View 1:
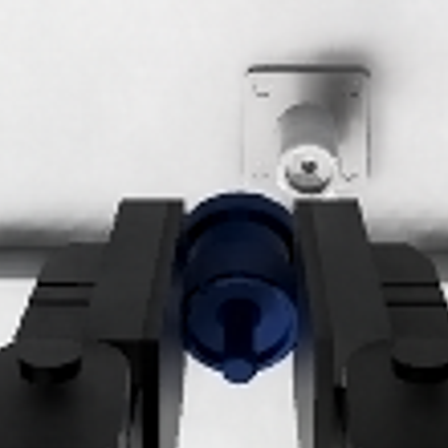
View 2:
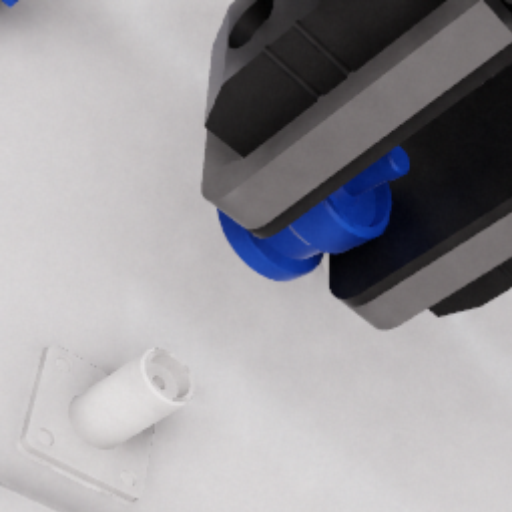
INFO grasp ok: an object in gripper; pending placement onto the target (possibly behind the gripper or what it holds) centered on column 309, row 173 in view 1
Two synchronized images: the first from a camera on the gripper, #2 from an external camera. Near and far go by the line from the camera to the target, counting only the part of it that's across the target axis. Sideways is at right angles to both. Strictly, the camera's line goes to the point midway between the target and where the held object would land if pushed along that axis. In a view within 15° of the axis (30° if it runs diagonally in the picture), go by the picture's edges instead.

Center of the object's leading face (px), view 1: [239, 242]
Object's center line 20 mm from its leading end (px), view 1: [238, 360]
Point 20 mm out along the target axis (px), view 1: [314, 241]
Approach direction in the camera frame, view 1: [0.00, -0.23, 0.97]
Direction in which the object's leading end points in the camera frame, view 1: [-0.02, -0.39, 0.92]
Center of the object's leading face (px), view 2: [263, 225]
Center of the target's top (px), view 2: [170, 375]
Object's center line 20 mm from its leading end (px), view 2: [389, 163]
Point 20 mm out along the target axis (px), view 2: [277, 308]
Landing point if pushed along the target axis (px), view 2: [116, 323]
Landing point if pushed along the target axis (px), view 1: [243, 150]
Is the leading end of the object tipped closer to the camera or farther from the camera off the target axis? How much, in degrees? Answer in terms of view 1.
Closer, 9 degrees
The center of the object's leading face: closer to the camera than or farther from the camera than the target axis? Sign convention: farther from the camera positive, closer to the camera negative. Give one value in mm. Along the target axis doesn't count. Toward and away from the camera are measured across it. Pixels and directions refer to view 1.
-3.3
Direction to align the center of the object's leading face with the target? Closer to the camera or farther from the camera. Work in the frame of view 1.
Farther
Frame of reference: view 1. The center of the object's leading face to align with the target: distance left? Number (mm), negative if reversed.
-8.6
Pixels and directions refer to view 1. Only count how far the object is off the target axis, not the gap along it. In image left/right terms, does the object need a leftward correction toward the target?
No
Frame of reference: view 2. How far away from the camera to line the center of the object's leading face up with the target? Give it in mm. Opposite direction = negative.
+2.0
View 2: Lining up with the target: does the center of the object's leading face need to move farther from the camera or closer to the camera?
Farther
